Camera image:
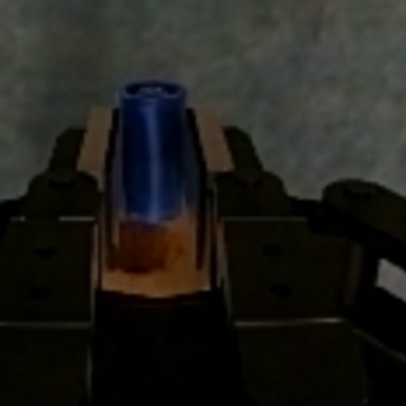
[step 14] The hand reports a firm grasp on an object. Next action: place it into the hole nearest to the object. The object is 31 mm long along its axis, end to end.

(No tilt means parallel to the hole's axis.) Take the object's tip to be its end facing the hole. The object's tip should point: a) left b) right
a
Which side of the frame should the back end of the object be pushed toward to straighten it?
Right
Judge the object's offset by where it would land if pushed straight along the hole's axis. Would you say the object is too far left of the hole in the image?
No
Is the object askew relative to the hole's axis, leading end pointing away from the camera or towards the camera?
Towards
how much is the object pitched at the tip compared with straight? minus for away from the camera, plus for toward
+14°
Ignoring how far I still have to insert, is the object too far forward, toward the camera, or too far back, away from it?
It's too far forward.
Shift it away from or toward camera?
Away
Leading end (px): (152, 210)
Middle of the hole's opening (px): (137, 245)
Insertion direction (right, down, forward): [-0.06, 0.90, 0.43]
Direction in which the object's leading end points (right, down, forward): [0.00, 0.98, 0.19]
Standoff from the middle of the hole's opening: 15.1 mm
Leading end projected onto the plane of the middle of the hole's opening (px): (149, 253)
